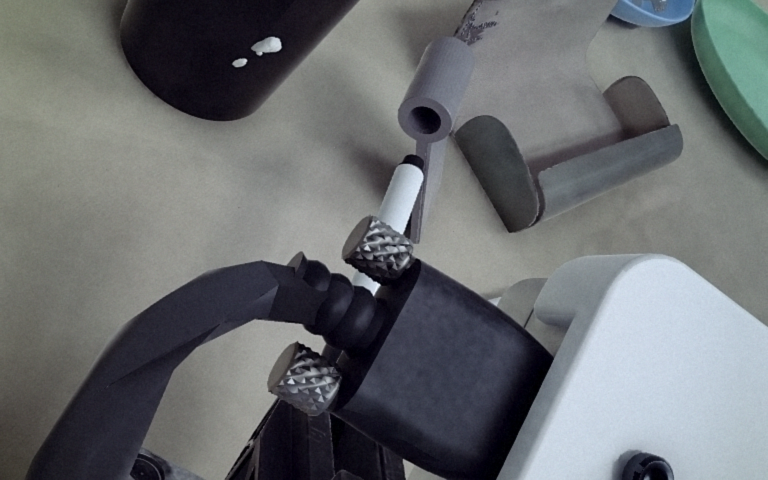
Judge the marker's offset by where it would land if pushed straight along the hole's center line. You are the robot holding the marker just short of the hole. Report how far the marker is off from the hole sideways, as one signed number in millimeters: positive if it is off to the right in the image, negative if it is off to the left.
+2 mm
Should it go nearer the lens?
No
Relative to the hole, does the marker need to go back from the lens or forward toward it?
Back from the lens, 7 mm.
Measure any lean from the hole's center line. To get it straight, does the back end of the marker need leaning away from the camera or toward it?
Toward the camera
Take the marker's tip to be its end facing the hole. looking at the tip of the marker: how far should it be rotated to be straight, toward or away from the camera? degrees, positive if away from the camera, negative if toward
+8°
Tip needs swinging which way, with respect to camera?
Away from the camera.
